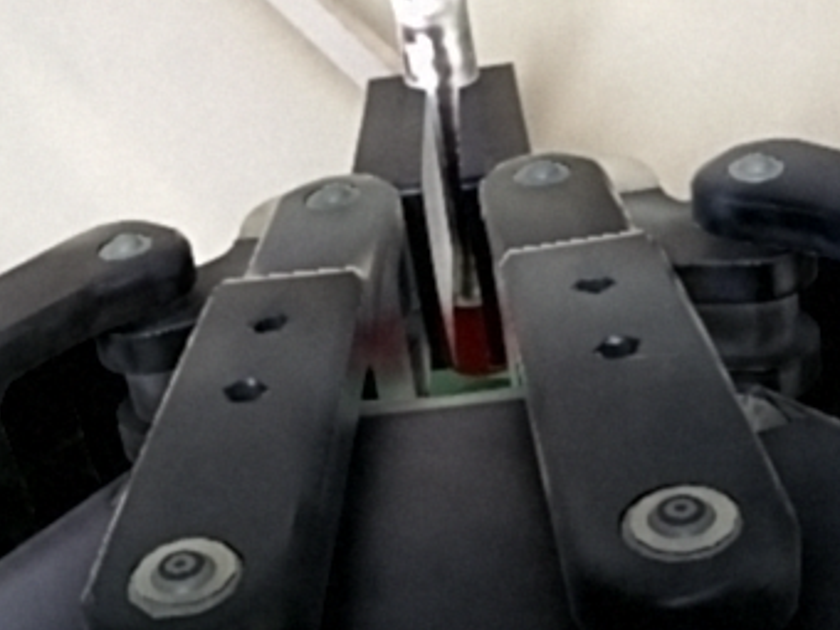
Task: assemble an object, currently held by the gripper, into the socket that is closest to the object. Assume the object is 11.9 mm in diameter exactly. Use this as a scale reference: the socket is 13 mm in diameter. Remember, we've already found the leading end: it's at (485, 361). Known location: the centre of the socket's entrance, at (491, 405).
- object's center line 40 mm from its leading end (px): (442, 81)
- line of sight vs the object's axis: 58°
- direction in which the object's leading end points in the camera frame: [0.13, 0.95, 0.28]
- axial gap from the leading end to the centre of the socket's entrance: 4.8 mm
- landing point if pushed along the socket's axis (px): (490, 391)
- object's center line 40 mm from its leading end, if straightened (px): (443, 81)

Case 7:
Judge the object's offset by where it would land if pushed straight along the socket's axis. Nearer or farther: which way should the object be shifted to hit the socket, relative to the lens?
Nearer

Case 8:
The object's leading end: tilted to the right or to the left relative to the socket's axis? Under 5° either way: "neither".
neither
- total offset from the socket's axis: 3.3 mm
